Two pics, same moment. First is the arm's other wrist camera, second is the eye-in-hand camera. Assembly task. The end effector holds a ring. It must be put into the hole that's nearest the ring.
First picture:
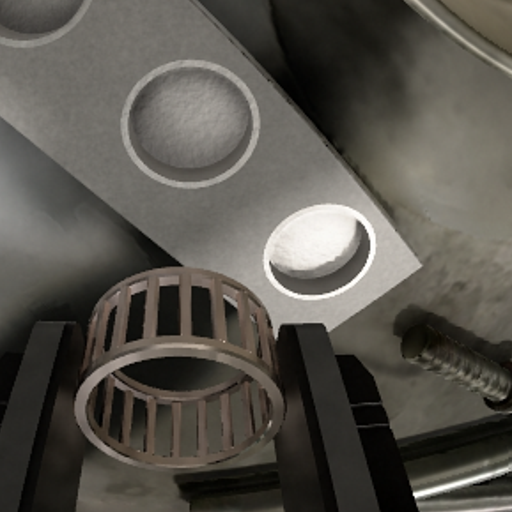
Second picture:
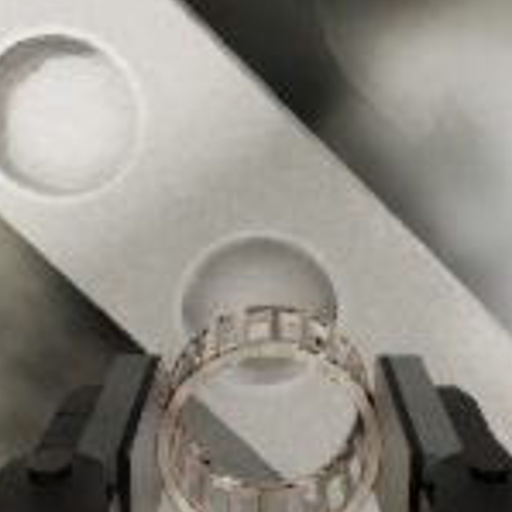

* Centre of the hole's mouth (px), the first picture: [190, 126]
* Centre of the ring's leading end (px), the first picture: [180, 340]
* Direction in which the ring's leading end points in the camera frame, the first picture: [-0.03, -0.57, 0.82]
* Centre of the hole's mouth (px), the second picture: [259, 312]
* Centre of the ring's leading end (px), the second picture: [269, 401]
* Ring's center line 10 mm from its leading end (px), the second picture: [269, 427]
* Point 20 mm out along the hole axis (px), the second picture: [257, 340]
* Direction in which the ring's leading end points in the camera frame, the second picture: [-0.02, -0.22, 0.98]
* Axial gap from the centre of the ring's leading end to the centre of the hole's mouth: 7.98 cm
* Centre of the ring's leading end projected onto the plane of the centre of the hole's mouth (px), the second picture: [274, 271]
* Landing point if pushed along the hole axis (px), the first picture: [179, 158]

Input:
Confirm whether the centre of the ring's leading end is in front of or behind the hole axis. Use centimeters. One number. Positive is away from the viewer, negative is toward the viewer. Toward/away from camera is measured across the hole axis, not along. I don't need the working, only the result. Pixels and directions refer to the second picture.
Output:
-1.07

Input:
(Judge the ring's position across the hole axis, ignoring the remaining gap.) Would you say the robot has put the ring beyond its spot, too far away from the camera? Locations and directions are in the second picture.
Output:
No

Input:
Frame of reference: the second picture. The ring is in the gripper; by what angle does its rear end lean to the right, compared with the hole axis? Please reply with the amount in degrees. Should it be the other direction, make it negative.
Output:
1.0

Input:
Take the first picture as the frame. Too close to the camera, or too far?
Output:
Too far.

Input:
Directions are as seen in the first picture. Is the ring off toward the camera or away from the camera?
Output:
away from the camera
